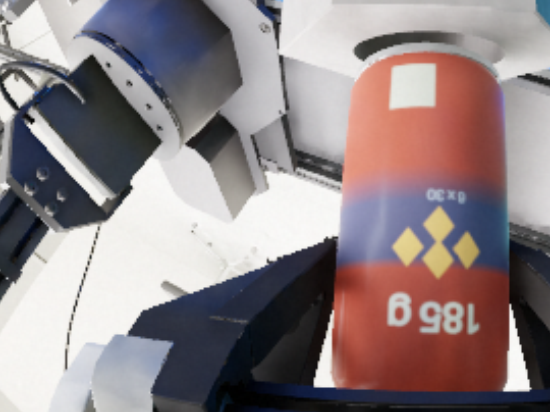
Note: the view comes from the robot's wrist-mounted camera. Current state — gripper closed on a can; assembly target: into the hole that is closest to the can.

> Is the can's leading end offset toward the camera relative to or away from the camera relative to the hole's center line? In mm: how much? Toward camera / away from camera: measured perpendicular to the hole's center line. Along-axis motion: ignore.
Hard to tell from this view: somewhere between 5 mm toward and 7 mm away. I'd look again from closer, or from another side.
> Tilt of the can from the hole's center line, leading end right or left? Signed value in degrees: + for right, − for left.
+1
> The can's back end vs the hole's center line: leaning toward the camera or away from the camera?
toward
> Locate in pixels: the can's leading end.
(427, 83)
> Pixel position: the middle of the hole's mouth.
(429, 54)
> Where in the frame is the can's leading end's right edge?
(499, 85)
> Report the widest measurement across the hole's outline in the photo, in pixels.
153 px
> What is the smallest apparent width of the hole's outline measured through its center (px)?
41 px
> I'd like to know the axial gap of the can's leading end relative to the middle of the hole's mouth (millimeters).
10 mm
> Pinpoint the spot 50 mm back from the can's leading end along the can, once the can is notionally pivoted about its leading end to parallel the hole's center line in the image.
(425, 226)
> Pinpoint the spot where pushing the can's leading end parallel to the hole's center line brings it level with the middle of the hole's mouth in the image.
(428, 54)
